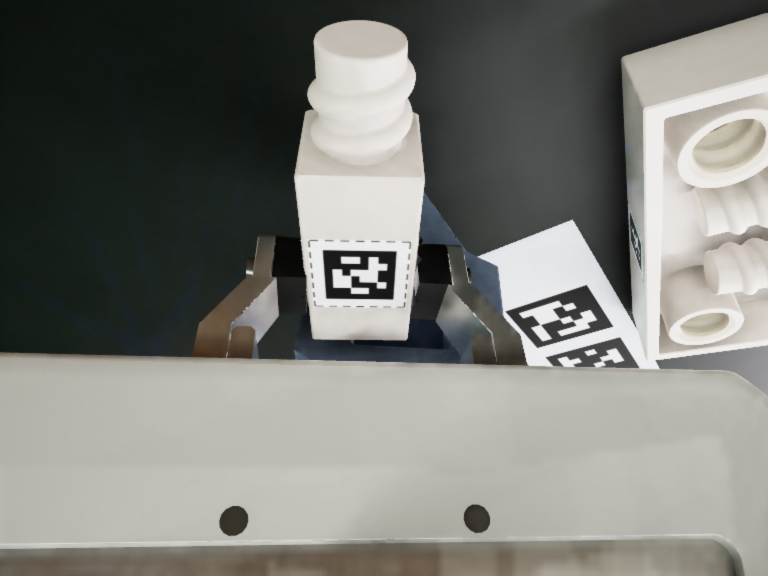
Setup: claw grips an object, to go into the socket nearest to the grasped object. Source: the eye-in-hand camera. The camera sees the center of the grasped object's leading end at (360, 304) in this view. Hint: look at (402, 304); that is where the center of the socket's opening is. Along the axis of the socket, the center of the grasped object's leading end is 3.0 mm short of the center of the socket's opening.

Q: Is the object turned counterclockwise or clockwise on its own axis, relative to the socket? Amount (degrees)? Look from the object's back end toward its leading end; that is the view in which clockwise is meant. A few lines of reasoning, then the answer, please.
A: Across its leading end, its midline runs from (315, 304) to (405, 305)
Matched to the socket, that would run from (315, 302) to (405, 307)
So it's rolled about 3° counterclockwise
=> Counterclockwise, 3°
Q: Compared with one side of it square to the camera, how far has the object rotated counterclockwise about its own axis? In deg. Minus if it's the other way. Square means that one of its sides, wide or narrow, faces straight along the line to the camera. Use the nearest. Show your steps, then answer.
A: Across its leading end, its midline runs from (315, 304) to (405, 305)
Square to the camera, that would run from (315, 304) to (405, 304)
So it's rolled about 1° clockwise
=> -1
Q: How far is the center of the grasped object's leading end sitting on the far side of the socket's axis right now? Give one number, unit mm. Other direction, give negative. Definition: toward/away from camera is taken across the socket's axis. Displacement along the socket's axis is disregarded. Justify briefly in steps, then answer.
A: Leading end at (360, 304), socket at (402, 304)
Gap along the axis ≈ 3.0 mm
Pushed straight in, it lands at (360, 309)
Its miss has a component of 7.9 px toward the camera
Scale that way ≈ 2.4 px/mm
Offset = 7.9 / 2.4 = 3.3 mm
=> -3.3
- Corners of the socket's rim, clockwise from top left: (357, 263), (450, 268), (454, 350), (349, 344)
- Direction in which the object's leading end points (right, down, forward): [-0.03, 0.67, 0.74]
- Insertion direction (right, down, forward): [-0.04, 0.61, 0.79]
